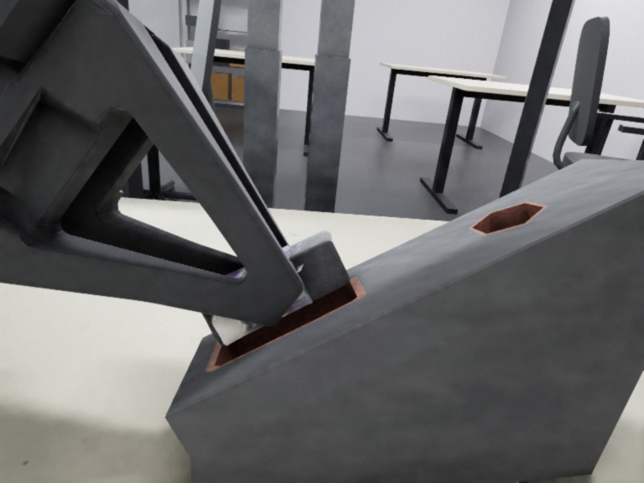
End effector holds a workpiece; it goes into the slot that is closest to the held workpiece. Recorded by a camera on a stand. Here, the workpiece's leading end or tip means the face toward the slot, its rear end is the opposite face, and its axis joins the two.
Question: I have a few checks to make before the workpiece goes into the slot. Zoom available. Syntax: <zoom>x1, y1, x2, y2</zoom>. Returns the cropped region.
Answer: <zoom>130, 190, 410, 470</zoom>
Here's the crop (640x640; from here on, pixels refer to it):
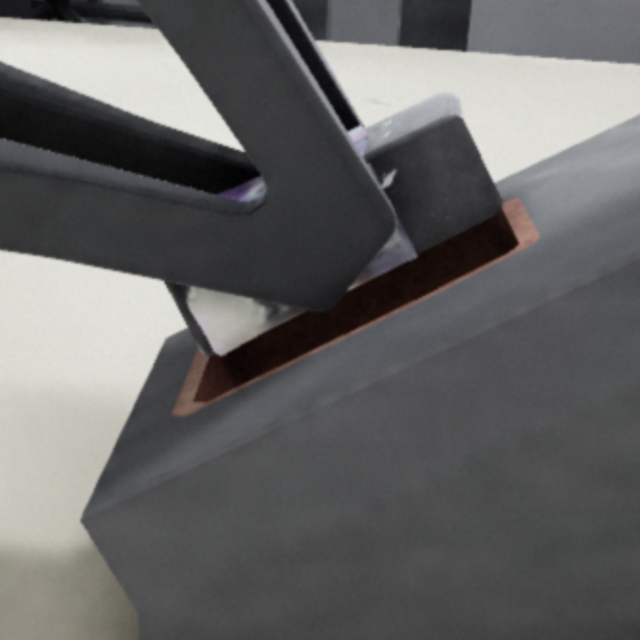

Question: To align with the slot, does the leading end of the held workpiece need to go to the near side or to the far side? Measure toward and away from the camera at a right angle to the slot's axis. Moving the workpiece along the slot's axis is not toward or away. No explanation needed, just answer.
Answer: Near side

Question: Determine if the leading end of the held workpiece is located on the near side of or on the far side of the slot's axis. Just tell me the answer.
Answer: Far side

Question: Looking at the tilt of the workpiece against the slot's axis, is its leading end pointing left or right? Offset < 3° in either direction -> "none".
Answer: none

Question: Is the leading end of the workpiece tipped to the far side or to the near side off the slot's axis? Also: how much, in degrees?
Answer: 0°
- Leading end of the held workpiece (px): x=356, y=265
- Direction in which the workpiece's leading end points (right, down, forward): [0.42, 0.88, 0.21]
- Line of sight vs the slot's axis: 71°
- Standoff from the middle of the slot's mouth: 1.8 mm
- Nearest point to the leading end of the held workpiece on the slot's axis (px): x=350, y=287
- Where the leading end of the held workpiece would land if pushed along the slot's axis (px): x=362, y=277
